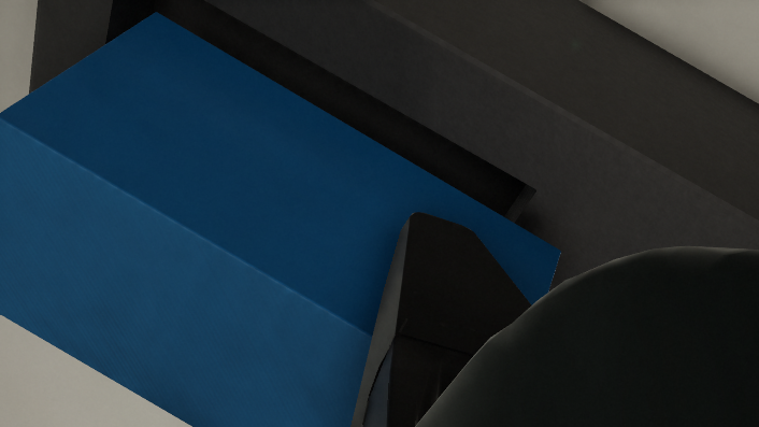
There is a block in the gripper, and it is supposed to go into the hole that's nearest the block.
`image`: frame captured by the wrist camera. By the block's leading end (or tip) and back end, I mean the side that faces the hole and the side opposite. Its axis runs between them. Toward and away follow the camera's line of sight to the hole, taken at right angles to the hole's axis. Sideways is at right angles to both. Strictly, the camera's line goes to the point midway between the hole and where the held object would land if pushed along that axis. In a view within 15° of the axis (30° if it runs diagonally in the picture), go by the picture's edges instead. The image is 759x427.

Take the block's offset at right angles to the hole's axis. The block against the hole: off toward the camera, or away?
away
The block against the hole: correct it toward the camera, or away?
toward the camera
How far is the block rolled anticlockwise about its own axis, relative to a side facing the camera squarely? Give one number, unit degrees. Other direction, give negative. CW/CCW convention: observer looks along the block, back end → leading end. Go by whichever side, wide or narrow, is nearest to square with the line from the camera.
+8
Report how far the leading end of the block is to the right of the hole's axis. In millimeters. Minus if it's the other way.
+9.7
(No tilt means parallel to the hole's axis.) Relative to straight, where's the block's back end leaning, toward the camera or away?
It's leaning toward the camera.
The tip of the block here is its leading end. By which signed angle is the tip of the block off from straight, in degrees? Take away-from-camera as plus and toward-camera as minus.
+3°
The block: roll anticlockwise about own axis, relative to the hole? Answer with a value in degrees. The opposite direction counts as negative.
-1
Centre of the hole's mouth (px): [296, 156]
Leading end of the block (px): [321, 210]
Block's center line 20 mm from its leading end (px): [273, 273]
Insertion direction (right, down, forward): [0.32, -0.60, 0.74]
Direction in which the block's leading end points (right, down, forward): [0.31, -0.55, 0.77]
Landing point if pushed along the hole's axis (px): [333, 192]
